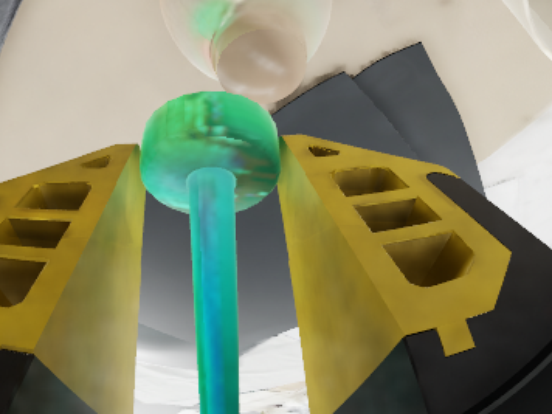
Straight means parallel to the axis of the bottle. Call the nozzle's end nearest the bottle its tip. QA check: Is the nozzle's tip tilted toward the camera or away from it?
The tip is tilted 4° toward the camera.

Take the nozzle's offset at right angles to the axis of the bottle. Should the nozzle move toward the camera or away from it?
toward

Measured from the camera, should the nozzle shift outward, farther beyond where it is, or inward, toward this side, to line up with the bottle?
Inward

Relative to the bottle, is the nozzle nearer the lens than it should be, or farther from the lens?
Farther

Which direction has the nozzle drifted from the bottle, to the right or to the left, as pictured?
It has drifted to the left.

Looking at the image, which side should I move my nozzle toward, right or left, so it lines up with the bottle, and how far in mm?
Right, 14.8 mm
